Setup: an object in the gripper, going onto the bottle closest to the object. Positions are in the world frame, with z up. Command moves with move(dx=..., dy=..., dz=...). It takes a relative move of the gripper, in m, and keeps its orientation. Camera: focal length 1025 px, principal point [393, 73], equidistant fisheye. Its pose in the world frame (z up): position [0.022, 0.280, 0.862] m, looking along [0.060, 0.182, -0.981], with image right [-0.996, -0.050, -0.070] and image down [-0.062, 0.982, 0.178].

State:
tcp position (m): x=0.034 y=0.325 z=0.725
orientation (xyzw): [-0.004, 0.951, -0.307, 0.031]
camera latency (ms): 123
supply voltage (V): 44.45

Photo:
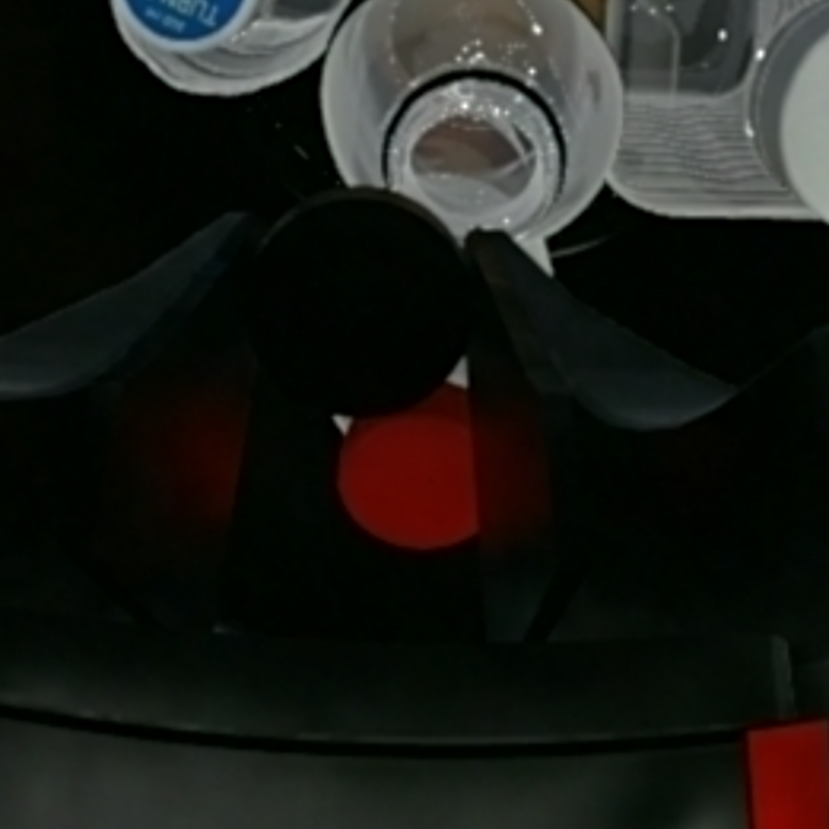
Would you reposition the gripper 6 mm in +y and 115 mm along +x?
move(dx=0.115, dy=0.006, dz=0.000)
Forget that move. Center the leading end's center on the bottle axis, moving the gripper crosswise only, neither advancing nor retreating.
move(dx=-0.015, dy=-0.011, dz=0.000)
